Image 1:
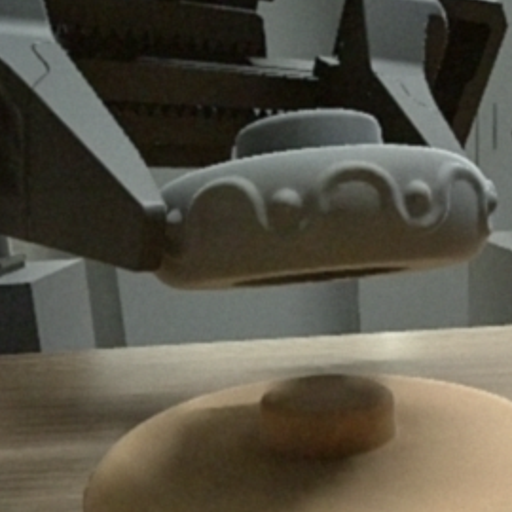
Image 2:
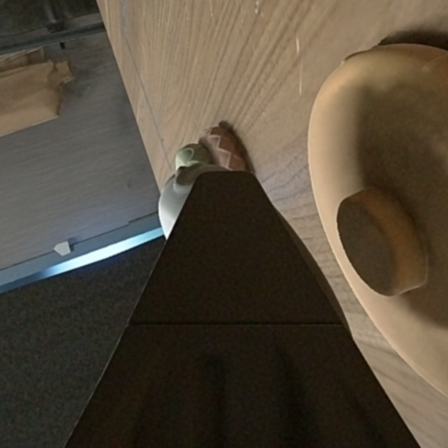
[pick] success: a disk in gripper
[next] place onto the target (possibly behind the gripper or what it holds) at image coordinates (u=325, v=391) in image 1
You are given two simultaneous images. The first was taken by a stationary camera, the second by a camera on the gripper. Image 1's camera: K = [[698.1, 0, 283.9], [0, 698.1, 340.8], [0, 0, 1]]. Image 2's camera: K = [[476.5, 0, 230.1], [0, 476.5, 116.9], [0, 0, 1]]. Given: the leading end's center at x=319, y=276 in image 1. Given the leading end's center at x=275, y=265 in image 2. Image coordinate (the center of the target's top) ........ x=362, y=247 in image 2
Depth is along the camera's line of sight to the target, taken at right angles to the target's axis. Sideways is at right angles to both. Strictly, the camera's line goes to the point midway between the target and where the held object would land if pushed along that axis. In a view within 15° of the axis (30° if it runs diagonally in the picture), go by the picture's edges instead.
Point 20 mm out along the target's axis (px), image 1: x=320, y=288
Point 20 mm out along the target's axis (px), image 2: x=292, y=278
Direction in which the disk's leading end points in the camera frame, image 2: [0.82, -0.45, 0.35]
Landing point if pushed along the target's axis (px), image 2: x=356, y=232
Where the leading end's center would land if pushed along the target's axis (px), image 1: x=326, y=397

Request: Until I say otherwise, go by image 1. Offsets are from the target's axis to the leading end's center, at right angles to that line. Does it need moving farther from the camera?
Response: Yes.

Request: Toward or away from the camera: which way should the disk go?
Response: Away from the camera

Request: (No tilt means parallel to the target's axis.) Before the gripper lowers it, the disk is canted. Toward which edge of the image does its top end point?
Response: Left

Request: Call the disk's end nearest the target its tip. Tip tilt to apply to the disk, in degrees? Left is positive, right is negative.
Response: +2.1°

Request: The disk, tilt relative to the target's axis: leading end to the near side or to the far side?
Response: Near side

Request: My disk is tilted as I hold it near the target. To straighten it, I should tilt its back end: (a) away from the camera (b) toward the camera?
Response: b

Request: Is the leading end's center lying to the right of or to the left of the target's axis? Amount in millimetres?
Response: 0.0 mm

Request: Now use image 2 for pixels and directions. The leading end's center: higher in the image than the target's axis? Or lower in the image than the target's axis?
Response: Higher
